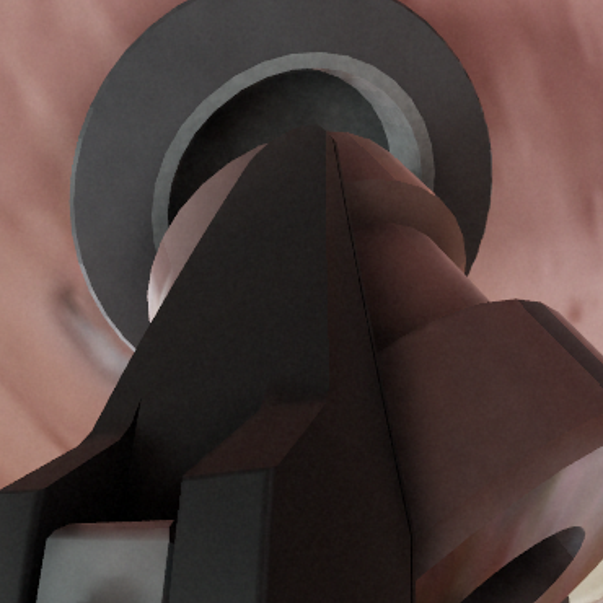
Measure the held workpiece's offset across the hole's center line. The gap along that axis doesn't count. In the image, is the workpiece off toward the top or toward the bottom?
Bottom
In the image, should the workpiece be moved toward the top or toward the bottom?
Top
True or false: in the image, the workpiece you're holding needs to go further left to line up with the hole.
False
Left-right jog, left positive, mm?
-5.5 mm
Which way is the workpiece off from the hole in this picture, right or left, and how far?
Left, 5.5 mm
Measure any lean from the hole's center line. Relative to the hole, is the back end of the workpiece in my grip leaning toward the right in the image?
Yes
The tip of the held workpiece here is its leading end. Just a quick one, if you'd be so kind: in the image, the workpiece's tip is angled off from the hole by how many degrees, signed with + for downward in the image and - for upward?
-15°
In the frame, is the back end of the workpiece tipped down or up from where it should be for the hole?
down
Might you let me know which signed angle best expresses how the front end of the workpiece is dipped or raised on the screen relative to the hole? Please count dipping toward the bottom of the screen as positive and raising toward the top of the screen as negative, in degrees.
-15°
